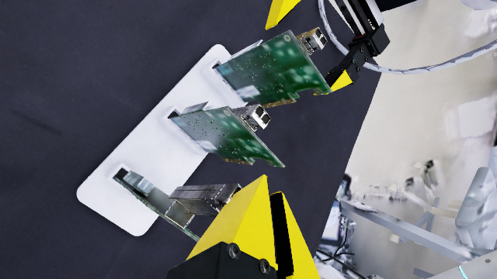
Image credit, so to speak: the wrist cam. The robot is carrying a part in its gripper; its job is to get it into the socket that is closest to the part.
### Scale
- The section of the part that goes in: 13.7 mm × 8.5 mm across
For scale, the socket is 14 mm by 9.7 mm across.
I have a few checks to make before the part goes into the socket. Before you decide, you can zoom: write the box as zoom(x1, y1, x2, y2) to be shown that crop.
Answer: zoom(150, 150, 260, 260)
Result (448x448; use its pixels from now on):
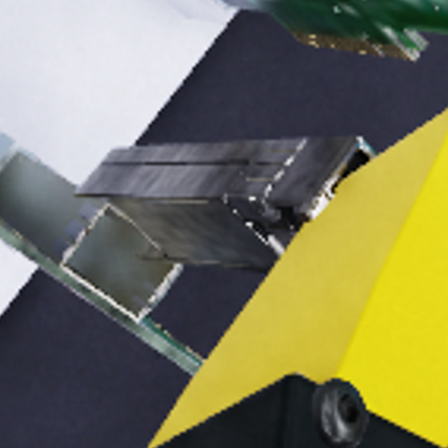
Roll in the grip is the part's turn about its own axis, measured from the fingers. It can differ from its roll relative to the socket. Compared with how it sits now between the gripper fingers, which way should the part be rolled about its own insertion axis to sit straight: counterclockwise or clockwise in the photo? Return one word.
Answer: counterclockwise
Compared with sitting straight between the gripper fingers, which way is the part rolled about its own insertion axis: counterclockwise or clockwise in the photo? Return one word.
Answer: clockwise
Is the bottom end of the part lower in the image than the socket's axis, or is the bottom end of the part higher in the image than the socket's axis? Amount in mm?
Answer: higher, 8.6 mm
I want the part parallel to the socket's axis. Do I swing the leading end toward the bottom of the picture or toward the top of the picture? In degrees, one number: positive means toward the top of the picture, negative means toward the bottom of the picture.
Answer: 9
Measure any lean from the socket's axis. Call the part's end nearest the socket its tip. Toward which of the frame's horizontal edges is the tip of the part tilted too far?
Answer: Toward the bottom edge
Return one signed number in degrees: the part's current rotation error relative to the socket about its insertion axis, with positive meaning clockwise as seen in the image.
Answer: 8
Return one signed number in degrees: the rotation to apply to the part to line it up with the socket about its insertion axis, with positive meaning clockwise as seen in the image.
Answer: -8
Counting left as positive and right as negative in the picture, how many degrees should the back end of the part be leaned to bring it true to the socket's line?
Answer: 7°
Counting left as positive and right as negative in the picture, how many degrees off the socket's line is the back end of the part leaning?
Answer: -7°
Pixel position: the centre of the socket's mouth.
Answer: (122, 262)
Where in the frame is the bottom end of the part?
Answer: (123, 203)
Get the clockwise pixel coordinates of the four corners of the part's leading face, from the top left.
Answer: (110, 146), (174, 212), (135, 260), (69, 193)
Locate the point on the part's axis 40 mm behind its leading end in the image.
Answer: (284, 209)
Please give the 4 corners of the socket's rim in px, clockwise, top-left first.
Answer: (107, 204), (180, 259), (137, 319), (61, 265)
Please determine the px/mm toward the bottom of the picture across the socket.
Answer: 7.2
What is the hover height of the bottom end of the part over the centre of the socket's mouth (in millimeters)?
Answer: 1.3 mm
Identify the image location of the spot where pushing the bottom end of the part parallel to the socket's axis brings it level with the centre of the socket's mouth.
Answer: (120, 201)
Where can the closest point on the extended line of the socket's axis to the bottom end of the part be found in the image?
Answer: (125, 264)
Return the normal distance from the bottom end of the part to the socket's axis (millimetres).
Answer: 8.6 mm
